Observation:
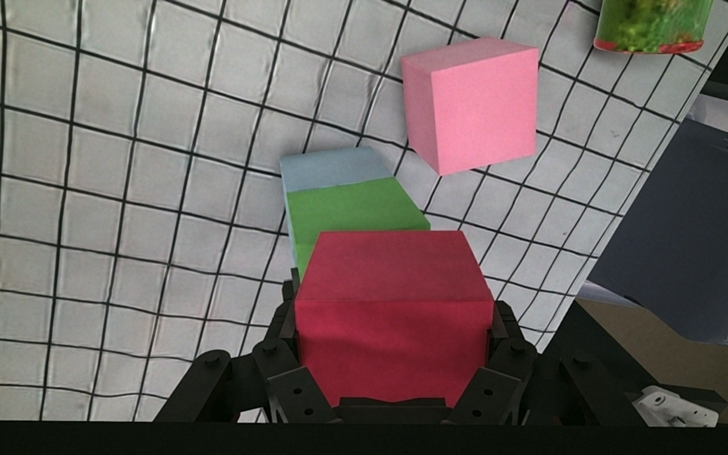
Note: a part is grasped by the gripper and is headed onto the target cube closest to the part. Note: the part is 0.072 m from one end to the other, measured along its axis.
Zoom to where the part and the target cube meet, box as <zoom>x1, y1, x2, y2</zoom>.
<zoom>220, 100, 530, 410</zoom>
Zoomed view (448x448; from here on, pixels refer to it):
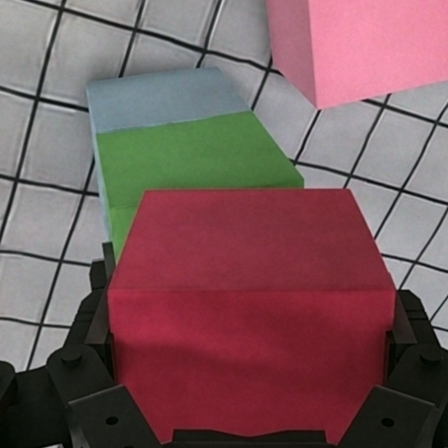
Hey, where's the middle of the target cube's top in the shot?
(214, 272)
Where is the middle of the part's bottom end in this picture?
(247, 280)
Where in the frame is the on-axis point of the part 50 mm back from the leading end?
(248, 361)
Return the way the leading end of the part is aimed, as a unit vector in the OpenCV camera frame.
[0.05, -0.34, 0.94]
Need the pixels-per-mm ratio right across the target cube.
2.6
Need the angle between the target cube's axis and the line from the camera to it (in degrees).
38°
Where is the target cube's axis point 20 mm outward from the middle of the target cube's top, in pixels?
(227, 304)
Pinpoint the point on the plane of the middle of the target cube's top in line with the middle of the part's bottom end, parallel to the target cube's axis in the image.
(236, 255)
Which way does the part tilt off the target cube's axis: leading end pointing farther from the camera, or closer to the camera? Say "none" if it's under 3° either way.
Farther
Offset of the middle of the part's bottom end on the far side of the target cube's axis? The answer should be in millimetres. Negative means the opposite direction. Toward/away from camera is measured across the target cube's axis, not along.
-3
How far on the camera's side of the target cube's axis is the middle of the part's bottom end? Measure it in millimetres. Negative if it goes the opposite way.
3
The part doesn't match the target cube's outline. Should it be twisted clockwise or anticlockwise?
anticlockwise
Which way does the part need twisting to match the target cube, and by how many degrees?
Counterclockwise, 2°
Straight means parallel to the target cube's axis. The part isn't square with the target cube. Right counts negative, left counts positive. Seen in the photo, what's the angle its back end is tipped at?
12°
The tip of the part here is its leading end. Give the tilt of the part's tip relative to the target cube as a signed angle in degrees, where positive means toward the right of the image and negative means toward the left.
+12°
